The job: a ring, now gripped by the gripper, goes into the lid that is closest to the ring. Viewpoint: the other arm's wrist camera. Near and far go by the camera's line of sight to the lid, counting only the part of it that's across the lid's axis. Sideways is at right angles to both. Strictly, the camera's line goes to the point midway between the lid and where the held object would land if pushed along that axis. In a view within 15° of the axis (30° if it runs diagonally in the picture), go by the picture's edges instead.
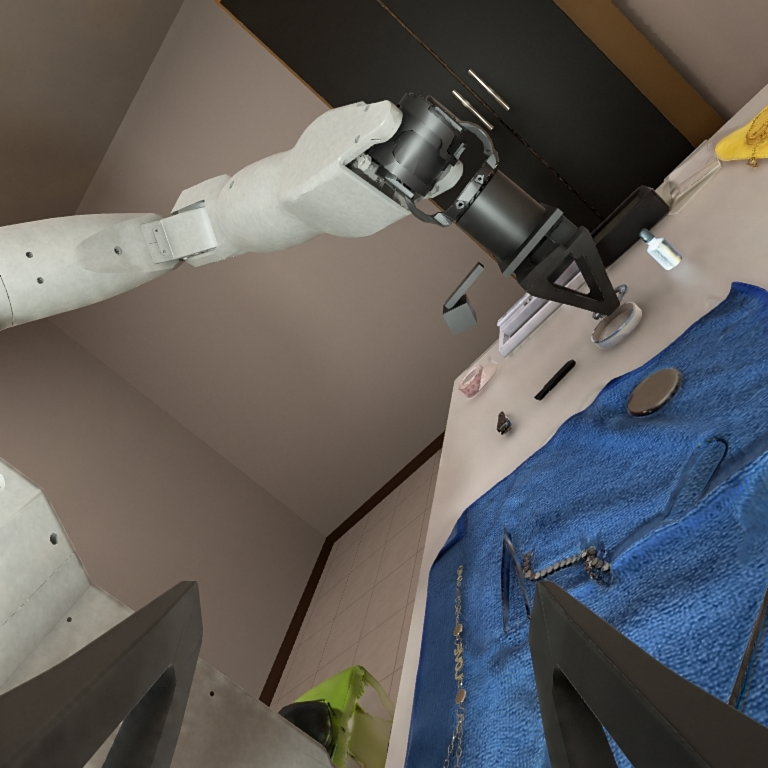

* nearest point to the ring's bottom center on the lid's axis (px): (605, 315)
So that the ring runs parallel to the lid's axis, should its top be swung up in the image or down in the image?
up
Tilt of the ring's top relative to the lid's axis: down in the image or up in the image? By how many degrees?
3.8 deg down
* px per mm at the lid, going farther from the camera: 0.4
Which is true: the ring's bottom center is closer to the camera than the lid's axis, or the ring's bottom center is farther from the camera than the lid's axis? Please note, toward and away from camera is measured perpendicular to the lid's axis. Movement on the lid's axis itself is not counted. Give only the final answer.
farther
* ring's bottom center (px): (611, 303)
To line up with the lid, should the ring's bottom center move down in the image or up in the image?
down
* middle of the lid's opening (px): (612, 322)
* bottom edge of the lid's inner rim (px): (593, 340)
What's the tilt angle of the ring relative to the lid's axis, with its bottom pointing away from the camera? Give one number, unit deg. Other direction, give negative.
-0.3
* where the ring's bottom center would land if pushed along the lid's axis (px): (617, 309)
